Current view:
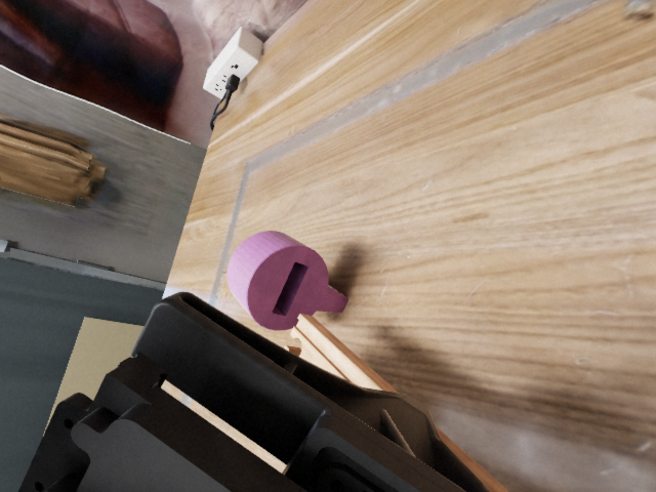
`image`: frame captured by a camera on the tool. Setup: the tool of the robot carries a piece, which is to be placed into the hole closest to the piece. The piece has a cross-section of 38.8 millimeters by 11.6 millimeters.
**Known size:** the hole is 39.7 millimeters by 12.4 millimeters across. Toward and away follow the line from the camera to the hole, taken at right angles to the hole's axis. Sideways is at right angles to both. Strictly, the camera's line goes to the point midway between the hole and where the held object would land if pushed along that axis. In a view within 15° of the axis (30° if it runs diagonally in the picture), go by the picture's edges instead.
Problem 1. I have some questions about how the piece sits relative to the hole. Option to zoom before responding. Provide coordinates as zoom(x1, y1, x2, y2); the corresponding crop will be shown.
zoom(170, 180, 370, 380)
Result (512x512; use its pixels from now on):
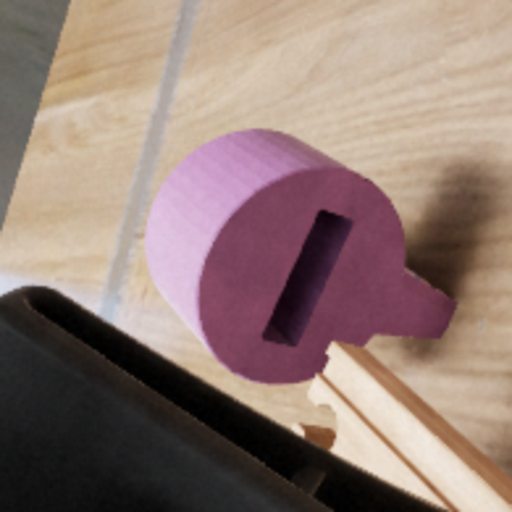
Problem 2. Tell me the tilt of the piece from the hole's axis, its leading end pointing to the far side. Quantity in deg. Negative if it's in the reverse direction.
-1
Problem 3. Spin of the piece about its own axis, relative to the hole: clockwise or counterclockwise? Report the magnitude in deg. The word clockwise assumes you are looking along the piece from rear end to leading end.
1 deg counterclockwise
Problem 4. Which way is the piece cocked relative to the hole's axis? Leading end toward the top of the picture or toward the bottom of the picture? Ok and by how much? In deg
1 deg up
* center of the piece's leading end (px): [317, 409]
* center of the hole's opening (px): [308, 279]
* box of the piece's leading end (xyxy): [267, 338, 365, 478]
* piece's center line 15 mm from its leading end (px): [345, 440]
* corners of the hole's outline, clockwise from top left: [320, 208], [354, 220], [296, 347], [260, 339]
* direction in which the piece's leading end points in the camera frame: [-0.54, -0.30, 0.78]
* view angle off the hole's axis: 36 deg
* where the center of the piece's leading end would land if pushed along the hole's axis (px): [276, 366]
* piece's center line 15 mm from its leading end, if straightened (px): [345, 439]
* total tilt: 1 deg
